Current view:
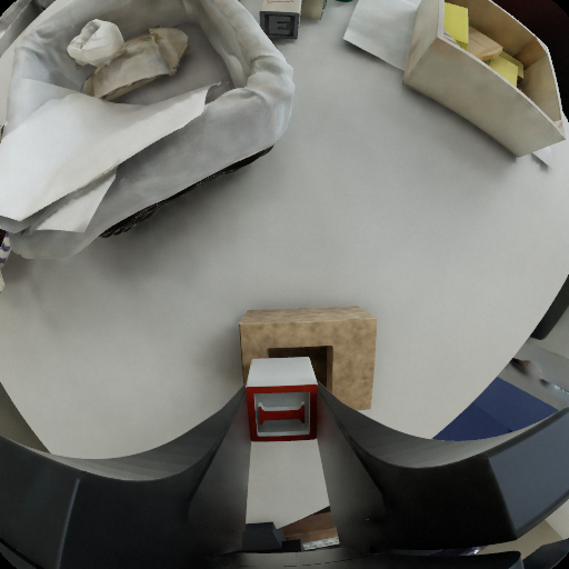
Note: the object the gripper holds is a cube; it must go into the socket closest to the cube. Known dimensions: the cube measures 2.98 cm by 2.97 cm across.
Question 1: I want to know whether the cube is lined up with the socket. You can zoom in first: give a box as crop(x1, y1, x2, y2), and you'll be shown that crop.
crop(210, 310, 370, 470)
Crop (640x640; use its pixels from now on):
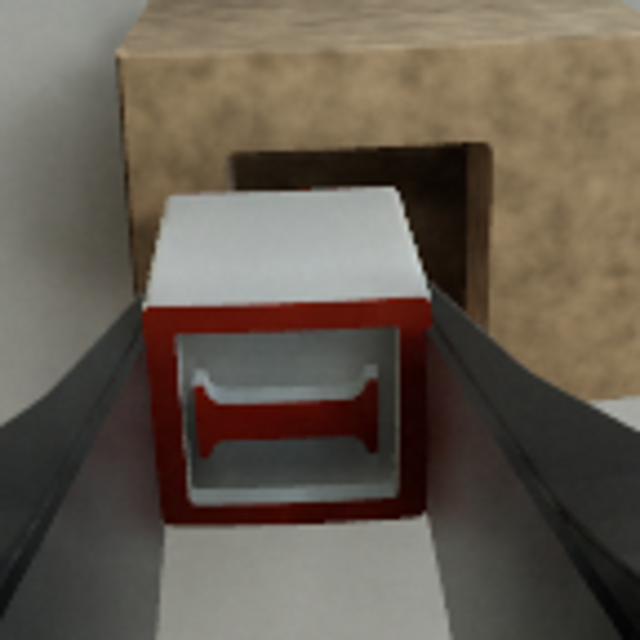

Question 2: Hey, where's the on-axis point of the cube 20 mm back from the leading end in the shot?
[289, 371]

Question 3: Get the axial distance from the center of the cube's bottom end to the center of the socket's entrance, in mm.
3.0

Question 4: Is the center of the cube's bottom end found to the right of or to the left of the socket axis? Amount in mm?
10.3 mm left

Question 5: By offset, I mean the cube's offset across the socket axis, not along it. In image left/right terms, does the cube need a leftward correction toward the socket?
No

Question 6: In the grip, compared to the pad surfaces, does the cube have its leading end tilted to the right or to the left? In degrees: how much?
0°

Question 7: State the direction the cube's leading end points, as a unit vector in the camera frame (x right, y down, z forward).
[-0.03, -0.11, 0.99]

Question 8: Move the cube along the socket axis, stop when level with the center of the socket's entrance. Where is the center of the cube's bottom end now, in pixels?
[285, 283]

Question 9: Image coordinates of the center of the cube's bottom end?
[285, 293]

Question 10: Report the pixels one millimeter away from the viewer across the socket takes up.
6.6

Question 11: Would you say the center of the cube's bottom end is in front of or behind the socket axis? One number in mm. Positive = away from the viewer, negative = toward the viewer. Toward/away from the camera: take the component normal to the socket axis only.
1.0

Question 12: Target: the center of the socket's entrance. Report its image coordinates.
[361, 269]
